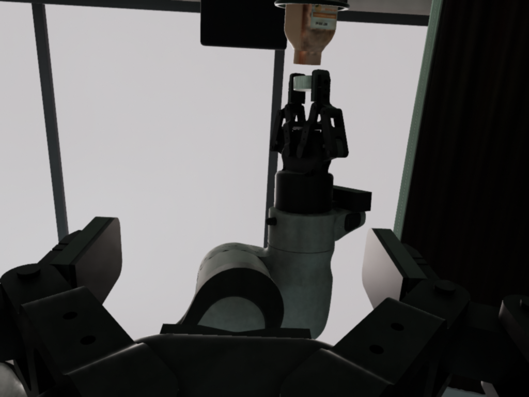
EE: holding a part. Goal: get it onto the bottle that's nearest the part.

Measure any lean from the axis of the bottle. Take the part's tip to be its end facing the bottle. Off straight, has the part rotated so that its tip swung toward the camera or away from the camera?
Away from the camera

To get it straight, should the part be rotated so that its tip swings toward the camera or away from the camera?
Toward the camera

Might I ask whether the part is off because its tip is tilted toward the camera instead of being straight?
No

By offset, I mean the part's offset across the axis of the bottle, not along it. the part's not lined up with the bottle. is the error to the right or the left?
to the right

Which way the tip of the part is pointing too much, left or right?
It points too much to the left.

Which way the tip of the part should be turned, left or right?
It should be turned to the right.

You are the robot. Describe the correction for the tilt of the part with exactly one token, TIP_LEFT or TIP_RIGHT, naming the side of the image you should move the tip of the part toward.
TIP_RIGHT
